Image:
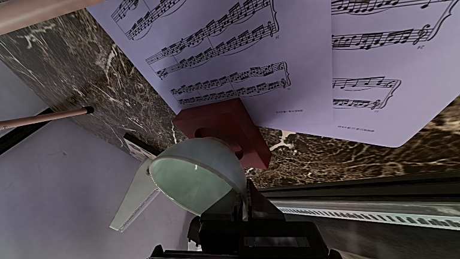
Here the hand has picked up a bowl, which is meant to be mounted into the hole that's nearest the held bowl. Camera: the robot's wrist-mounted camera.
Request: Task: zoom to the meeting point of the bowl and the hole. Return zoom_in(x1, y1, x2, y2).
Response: zoom_in(150, 100, 260, 210)
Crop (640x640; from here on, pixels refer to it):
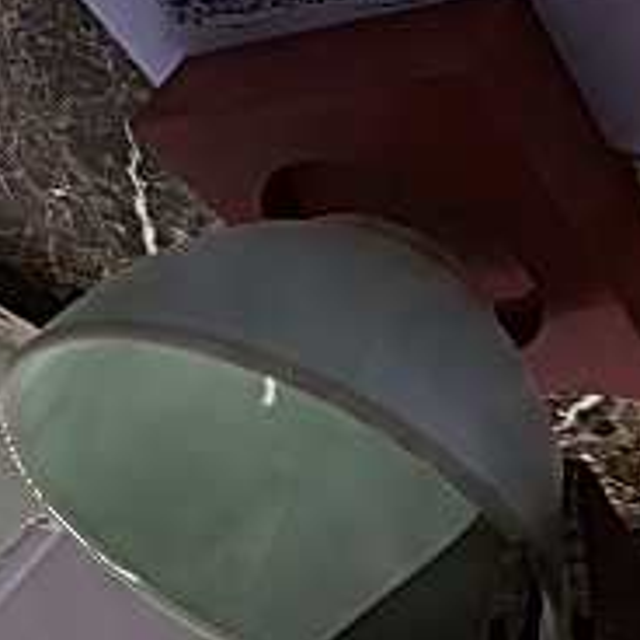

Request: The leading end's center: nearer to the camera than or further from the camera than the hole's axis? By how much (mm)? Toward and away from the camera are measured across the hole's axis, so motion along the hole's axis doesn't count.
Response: 1.0 mm further

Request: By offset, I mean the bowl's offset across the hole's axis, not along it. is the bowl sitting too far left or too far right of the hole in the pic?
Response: too far right

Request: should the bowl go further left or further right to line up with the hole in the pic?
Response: further left

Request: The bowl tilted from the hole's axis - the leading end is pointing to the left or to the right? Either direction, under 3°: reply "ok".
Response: ok

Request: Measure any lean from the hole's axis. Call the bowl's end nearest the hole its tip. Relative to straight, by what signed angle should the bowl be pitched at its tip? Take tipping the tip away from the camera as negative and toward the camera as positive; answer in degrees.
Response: +12°
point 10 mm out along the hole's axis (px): (379, 301)
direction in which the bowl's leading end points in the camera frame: [0.30, -0.62, 0.72]
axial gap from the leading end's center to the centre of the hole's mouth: 9.4 mm
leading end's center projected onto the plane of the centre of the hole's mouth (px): (402, 272)
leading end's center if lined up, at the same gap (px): (380, 299)
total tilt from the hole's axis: 12°
